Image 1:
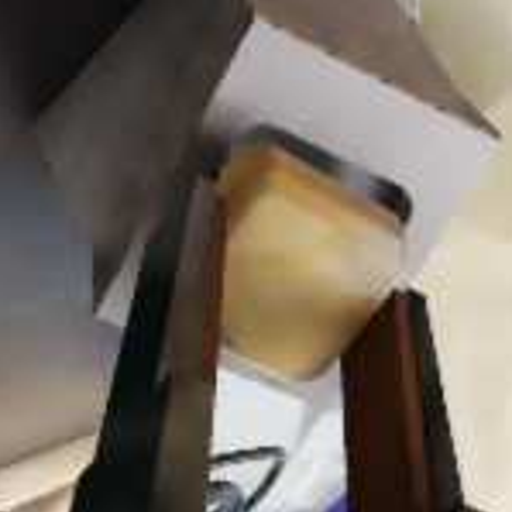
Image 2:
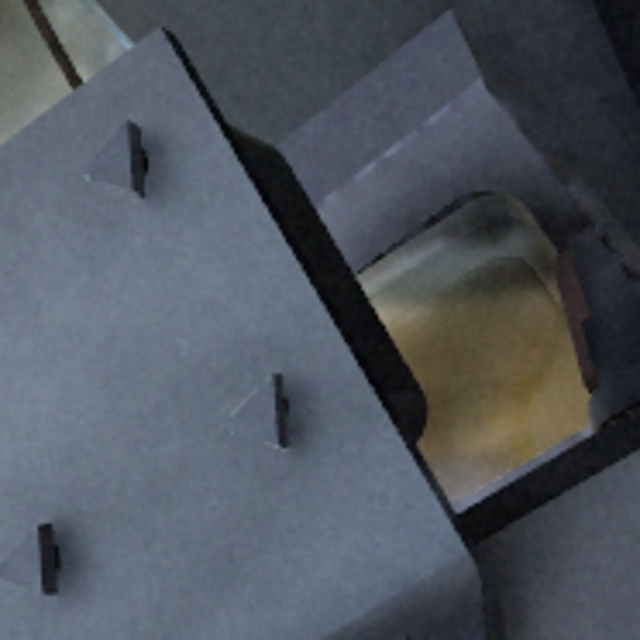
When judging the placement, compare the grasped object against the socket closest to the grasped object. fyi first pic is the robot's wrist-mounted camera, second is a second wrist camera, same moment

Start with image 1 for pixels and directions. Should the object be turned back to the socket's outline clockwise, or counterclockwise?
counterclockwise
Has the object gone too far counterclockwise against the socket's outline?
No
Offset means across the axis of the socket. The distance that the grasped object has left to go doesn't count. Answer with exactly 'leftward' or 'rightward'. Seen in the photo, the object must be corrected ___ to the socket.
rightward
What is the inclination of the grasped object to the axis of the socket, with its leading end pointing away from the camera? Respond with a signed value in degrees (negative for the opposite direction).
-1.9
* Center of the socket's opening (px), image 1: (288, 241)
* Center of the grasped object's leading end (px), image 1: (278, 253)
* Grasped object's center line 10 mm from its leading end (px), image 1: (285, 282)
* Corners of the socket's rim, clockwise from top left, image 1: (249, 113), (424, 197), (323, 354), (155, 284)
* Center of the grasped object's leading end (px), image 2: (465, 333)
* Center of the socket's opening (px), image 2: (458, 335)
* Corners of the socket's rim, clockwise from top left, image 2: (282, 326), (486, 174), (627, 344), (433, 475)
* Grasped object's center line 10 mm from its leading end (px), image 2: (475, 370)
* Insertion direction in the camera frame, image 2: [-0.09, -0.54, 0.83]
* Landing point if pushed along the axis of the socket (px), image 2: (461, 321)
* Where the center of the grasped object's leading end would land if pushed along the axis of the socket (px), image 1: (275, 244)
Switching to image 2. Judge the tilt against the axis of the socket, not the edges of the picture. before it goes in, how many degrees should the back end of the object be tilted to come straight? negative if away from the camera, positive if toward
-3.0°
